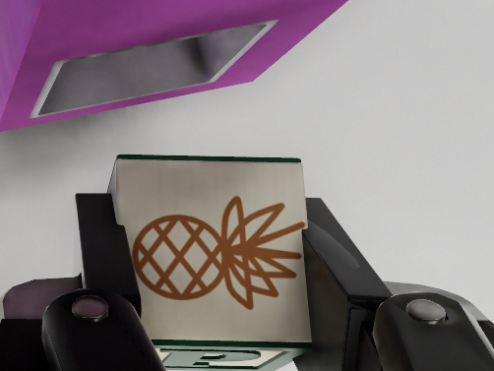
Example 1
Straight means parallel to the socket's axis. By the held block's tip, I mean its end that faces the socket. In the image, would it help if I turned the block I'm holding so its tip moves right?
No

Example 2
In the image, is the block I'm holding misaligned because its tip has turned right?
Yes

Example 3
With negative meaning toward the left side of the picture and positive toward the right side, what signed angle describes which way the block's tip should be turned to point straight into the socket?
-12.2°

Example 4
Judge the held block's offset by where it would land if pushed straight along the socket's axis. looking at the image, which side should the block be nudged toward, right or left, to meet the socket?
left

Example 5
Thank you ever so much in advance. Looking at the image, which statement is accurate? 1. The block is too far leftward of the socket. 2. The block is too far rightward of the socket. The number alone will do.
2

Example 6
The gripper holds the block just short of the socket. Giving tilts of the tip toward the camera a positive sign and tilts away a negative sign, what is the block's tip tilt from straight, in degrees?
-10.8°

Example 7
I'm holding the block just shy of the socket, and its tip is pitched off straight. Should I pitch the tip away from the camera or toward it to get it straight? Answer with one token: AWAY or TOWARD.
TOWARD

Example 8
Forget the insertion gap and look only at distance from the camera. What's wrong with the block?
Too far from the camera.
